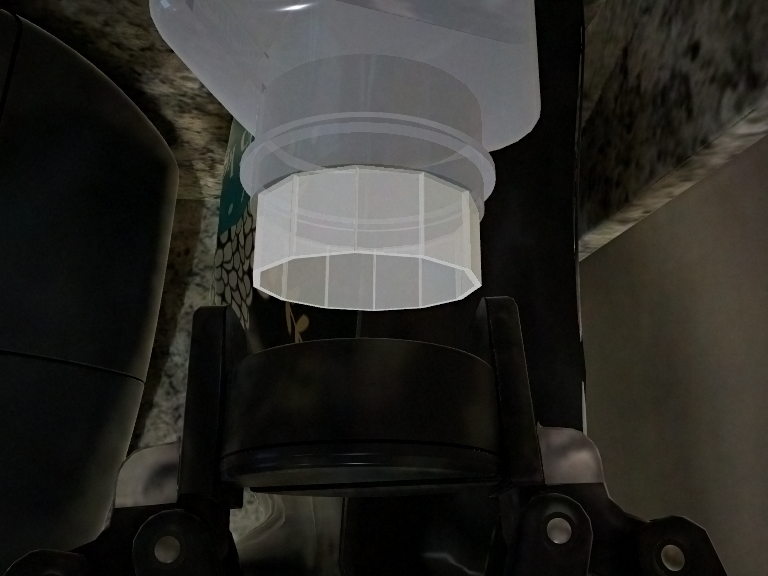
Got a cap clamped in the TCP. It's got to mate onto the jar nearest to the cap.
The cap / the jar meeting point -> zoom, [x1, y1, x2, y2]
[90, 106, 560, 576]
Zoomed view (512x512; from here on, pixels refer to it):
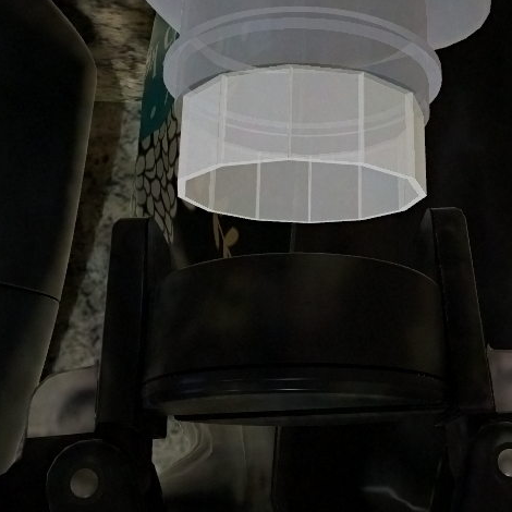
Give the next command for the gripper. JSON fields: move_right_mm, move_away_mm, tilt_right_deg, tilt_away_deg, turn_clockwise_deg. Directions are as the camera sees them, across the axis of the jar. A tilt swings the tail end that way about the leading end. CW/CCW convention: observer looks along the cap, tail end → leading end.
{"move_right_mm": 0.4, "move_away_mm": -3.1, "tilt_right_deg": -1, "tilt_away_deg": 10, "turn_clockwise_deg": 0}
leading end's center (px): (297, 298)
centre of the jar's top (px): (301, 196)
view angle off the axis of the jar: 75°
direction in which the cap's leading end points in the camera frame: [-0.01, -0.91, 0.41]
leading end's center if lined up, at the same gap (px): (299, 296)
